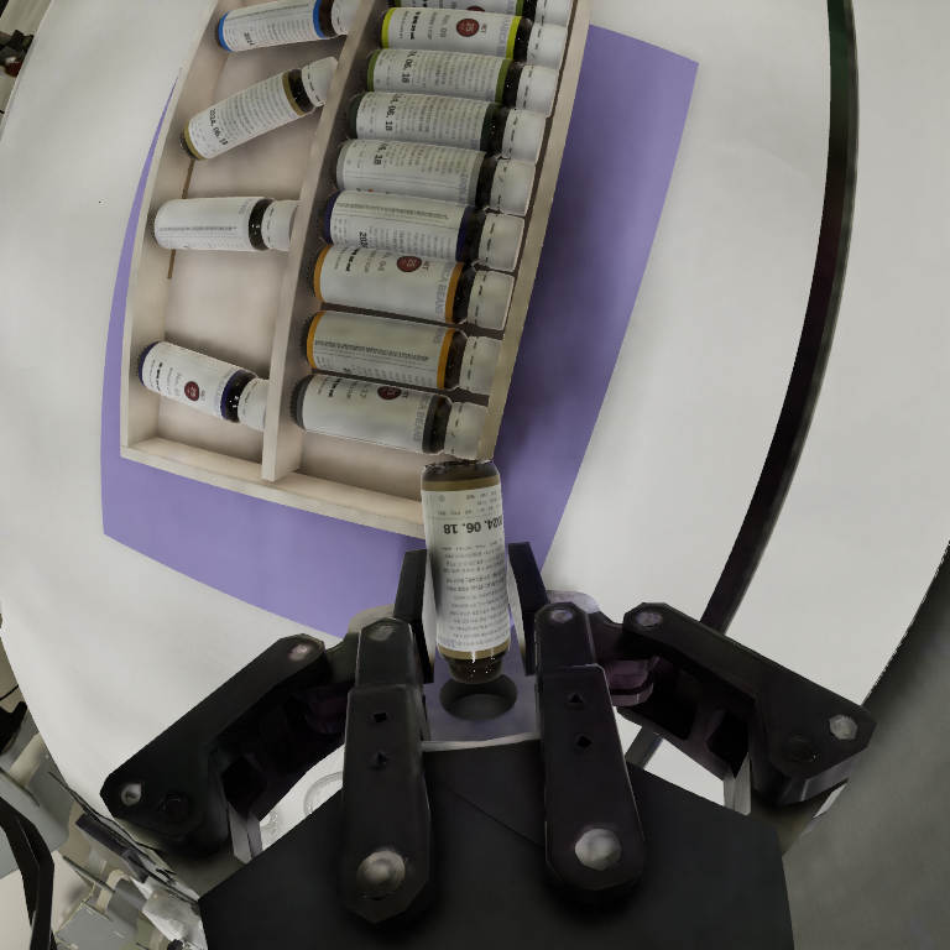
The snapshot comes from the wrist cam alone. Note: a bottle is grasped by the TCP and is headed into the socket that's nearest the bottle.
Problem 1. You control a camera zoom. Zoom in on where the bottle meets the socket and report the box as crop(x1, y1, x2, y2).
crop(270, 360, 710, 800)
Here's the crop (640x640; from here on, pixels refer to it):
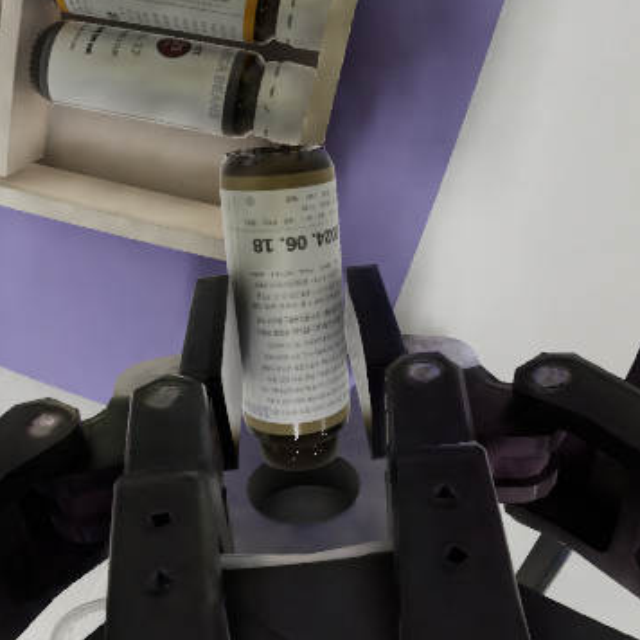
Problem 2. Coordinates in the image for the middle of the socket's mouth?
(303, 485)
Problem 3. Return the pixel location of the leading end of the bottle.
(300, 451)
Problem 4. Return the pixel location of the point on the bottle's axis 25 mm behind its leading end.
(291, 353)
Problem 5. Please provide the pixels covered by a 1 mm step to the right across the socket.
4.1
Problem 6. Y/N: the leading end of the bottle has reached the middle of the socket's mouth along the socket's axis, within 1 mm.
no
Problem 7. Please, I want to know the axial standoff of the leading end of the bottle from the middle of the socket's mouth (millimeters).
13
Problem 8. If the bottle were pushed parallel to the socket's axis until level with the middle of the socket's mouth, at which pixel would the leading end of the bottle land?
(303, 490)
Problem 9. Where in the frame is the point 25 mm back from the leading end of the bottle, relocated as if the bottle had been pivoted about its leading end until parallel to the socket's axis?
(292, 361)
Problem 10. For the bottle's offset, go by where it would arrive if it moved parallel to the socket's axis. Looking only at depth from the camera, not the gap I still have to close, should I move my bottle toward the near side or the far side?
Toward the far side.
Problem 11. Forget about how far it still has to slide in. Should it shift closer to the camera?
No
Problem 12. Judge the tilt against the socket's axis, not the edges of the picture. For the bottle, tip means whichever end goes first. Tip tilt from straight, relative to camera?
10° toward the camera.
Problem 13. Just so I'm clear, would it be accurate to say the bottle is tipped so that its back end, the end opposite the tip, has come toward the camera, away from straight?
No
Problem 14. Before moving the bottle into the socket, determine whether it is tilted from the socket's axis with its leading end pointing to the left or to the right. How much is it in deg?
0°
